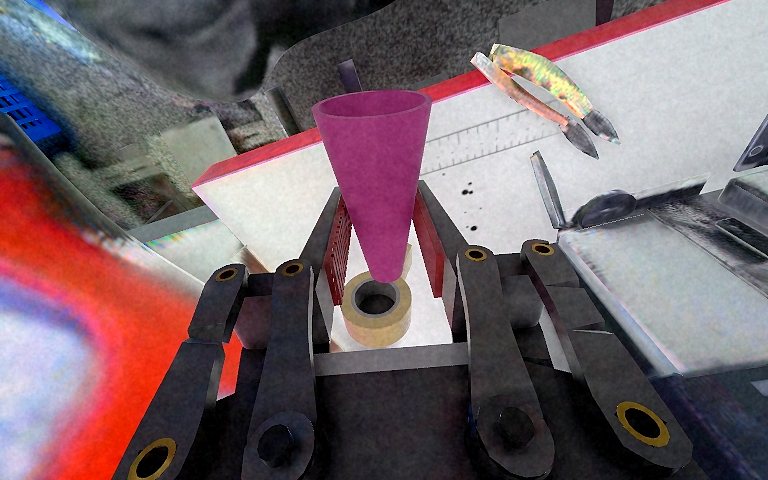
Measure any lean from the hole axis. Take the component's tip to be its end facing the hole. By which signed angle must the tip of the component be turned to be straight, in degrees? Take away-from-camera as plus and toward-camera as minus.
+2°
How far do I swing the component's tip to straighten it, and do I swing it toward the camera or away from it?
2°, away from the camera
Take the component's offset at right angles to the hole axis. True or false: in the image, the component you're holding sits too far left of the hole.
False
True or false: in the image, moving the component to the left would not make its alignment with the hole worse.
True
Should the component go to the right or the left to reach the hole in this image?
The left
